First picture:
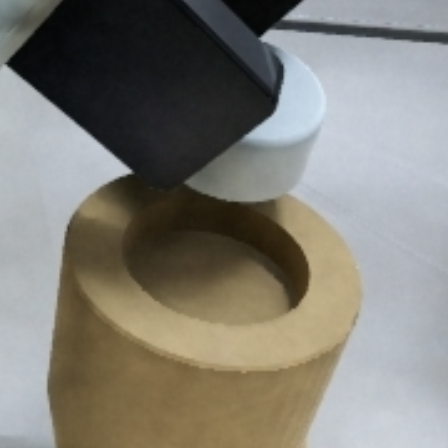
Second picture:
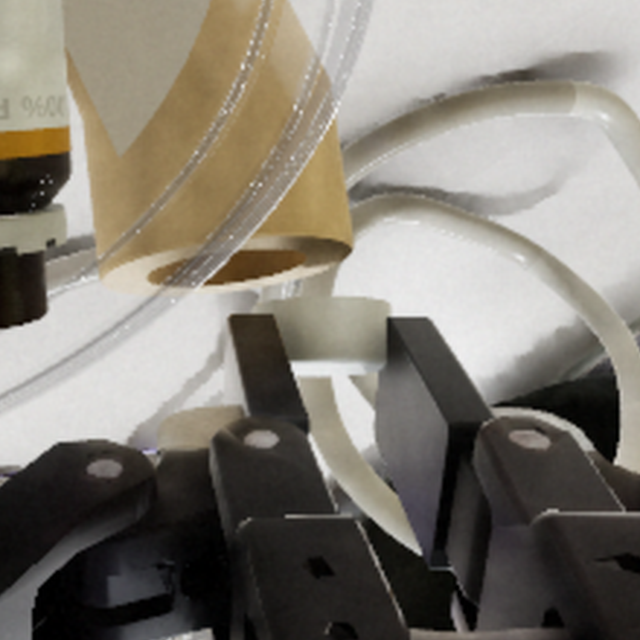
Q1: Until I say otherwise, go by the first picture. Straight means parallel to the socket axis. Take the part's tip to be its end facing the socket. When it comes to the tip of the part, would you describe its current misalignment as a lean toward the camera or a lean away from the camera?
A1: Away
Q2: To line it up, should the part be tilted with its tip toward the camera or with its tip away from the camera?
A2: Tilt it 7° with its tip toward the camera.
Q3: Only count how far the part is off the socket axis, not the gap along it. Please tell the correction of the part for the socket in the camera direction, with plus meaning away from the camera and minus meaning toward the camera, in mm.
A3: -14 mm
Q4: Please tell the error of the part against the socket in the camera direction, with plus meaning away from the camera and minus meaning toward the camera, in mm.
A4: +14 mm
